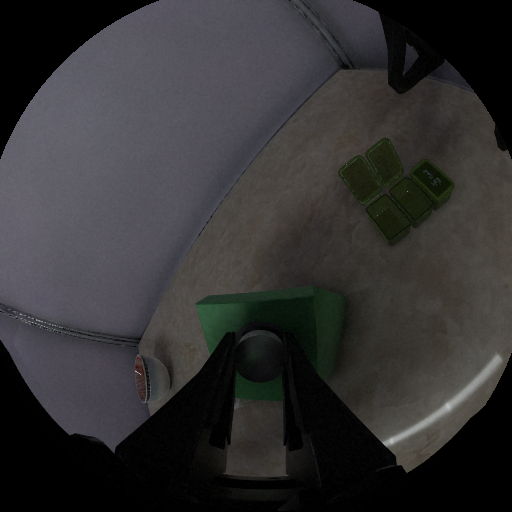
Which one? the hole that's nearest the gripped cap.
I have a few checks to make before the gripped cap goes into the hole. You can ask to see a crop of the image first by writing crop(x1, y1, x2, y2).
crop(210, 310, 310, 410)
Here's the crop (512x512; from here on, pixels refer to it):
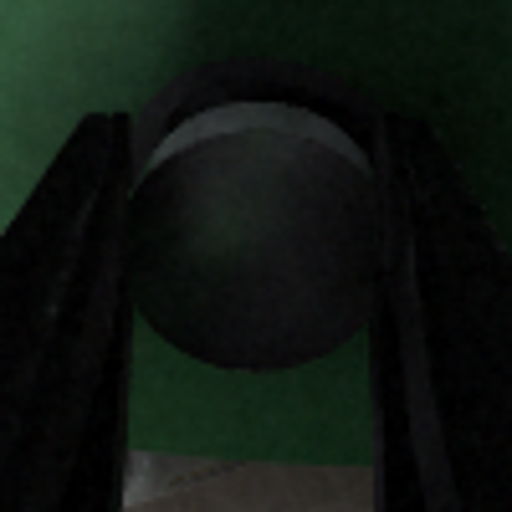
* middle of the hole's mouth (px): (270, 188)
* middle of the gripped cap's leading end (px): (257, 218)
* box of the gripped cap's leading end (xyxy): [133, 101, 382, 327]
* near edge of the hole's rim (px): (307, 90)
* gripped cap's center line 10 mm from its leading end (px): (256, 248)
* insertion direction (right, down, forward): [0.24, -0.12, 0.96]
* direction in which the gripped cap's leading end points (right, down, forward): [0.03, 0.19, 0.98]
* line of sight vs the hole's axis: 37°
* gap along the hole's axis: 7.2 mm
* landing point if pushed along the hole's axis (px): (271, 185)
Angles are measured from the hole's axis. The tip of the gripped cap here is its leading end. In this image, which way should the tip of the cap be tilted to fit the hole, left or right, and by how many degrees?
Right, 6 degrees
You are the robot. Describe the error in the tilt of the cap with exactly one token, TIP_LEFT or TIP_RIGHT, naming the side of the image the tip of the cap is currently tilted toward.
TIP_LEFT
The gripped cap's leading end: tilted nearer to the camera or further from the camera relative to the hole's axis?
further
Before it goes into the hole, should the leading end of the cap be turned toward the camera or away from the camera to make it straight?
toward
